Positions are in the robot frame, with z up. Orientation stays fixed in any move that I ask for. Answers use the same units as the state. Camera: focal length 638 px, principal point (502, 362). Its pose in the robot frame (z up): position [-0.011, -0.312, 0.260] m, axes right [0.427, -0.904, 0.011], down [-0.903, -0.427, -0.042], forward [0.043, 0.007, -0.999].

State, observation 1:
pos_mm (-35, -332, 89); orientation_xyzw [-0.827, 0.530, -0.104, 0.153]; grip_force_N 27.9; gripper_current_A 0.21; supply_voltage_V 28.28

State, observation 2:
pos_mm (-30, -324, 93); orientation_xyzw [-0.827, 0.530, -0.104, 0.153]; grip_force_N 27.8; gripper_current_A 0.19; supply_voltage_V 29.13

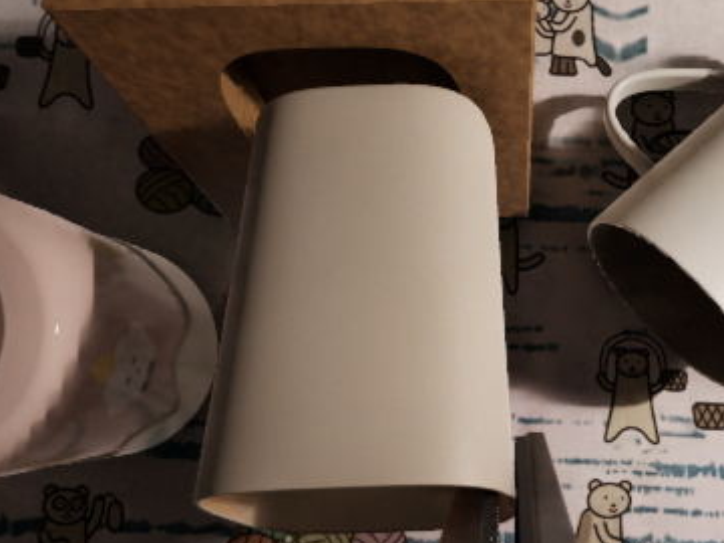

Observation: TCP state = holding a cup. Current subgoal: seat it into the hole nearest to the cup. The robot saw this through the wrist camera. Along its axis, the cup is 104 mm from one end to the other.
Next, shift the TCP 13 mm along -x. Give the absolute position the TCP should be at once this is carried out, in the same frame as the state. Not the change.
(-43, -324, 93)

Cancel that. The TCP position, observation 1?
(-35, -332, 89)

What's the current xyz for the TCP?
(-30, -324, 93)

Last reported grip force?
27.8 N
